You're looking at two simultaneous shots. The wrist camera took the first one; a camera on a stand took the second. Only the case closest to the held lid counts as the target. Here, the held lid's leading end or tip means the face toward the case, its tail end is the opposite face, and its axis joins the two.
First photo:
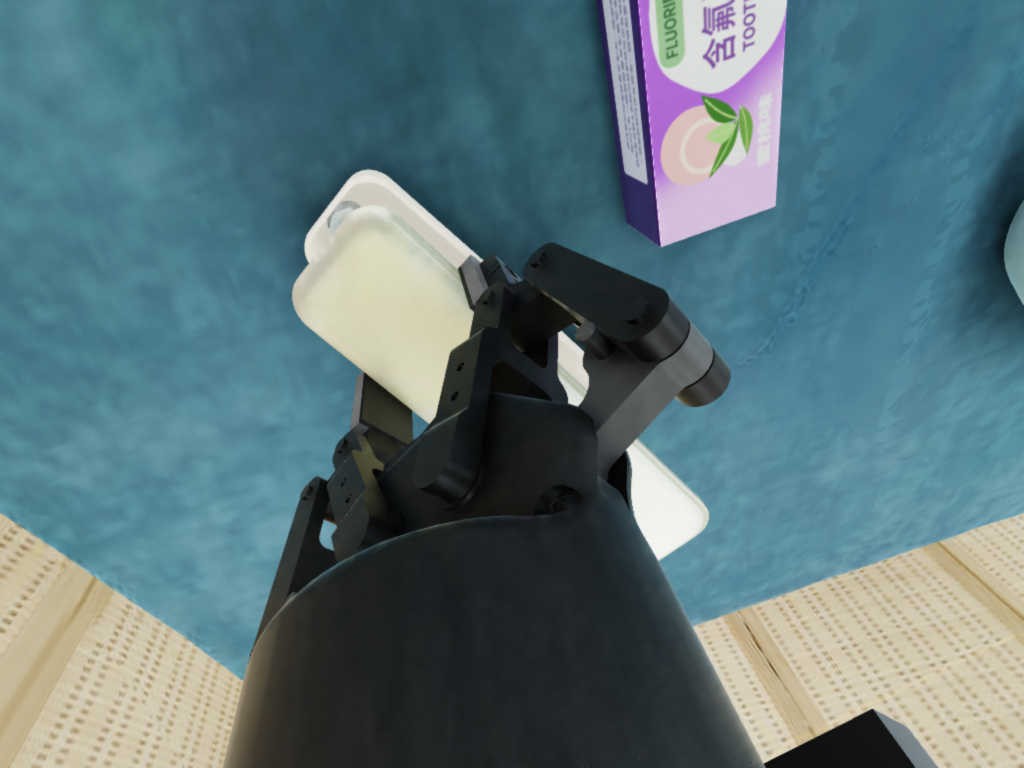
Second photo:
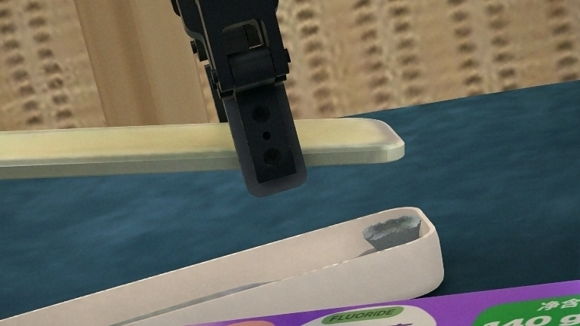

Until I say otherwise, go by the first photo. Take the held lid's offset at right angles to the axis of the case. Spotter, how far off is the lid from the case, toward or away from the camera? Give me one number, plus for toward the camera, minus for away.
-4 mm
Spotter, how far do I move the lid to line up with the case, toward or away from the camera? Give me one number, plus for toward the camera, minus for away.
+4 mm
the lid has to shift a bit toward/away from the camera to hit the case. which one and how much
toward, 4 mm
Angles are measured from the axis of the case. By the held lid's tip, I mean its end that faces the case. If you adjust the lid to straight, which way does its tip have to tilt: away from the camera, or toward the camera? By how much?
Toward the camera, 12 degrees
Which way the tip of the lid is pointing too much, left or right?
It points too much to the right.
